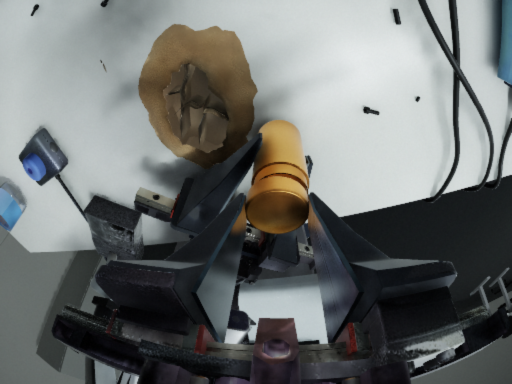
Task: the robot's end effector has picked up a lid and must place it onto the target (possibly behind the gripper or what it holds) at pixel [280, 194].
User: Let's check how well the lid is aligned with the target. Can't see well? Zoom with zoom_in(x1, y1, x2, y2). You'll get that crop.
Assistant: zoom_in(220, 140, 320, 240)
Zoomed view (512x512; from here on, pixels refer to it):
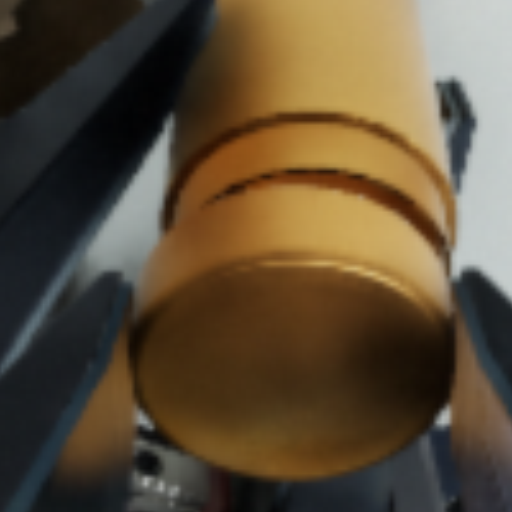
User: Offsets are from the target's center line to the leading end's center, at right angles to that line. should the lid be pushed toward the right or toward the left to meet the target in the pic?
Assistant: toward the right
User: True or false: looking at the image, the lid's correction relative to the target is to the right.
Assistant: True
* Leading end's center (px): x=292, y=310
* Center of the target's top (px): x=310, y=280
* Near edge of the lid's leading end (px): x=289, y=184
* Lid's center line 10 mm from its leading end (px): x=293, y=378
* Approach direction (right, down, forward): [0.06, -0.68, 0.73]
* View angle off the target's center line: 43 deg
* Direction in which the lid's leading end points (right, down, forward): [0.06, -0.65, 0.75]
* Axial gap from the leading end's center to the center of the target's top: 3.1 mm
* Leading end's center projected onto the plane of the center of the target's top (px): x=292, y=290
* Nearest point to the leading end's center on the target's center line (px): x=310, y=300
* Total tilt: 2 deg
